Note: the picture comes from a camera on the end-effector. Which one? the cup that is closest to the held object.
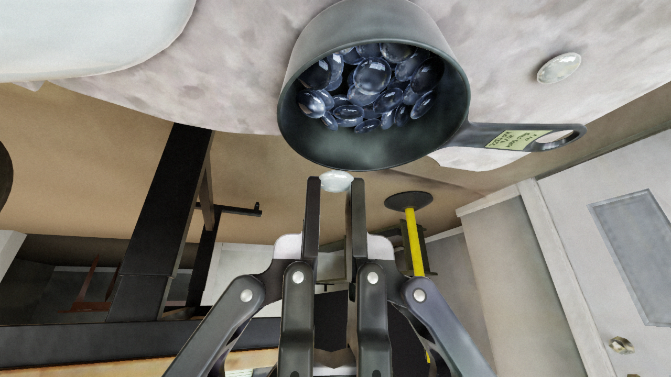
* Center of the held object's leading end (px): [335, 174]
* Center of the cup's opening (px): [369, 127]
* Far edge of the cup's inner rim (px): [367, 170]
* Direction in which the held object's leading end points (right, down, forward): [0.00, -0.90, 0.43]
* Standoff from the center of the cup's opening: 19.8 mm
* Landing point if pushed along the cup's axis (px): [335, 141]
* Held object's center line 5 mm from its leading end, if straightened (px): [336, 183]
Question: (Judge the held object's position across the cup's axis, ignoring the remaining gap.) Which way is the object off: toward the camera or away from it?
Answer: Away from the camera, 8.9 mm.
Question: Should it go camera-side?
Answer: Yes.
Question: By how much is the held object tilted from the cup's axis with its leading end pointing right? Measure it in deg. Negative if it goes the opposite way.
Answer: 1
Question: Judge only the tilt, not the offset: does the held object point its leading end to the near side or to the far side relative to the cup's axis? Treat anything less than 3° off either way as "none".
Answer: none
